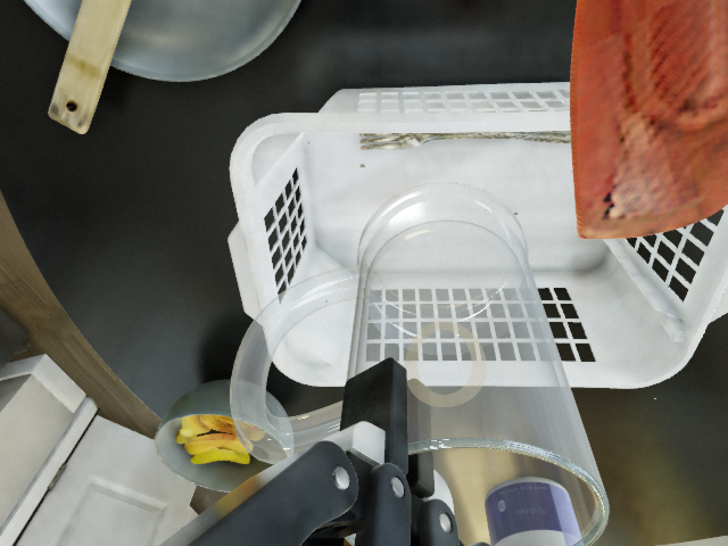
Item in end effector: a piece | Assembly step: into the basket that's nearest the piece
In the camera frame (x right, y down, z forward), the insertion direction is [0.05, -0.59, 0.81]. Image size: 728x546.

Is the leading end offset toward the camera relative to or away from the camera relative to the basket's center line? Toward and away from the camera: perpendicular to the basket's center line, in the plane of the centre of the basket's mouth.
toward
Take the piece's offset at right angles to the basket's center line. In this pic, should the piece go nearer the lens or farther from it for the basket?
Farther
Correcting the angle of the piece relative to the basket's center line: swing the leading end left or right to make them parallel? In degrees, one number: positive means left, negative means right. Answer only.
1
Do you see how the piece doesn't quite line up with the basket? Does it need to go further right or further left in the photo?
It needs to go further right.
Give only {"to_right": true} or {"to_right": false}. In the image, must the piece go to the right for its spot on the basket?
{"to_right": true}
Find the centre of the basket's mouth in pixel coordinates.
[485, 277]
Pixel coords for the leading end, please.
[439, 255]
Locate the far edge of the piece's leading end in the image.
[453, 314]
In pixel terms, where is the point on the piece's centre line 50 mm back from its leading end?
[445, 313]
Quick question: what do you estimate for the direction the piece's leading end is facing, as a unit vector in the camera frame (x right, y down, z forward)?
[0.07, -0.60, 0.80]
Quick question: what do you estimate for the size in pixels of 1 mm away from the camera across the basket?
1.3
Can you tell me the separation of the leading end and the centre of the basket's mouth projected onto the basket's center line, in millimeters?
2 mm
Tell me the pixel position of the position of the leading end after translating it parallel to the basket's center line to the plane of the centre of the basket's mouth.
[439, 252]
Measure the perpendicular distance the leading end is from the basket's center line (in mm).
33 mm
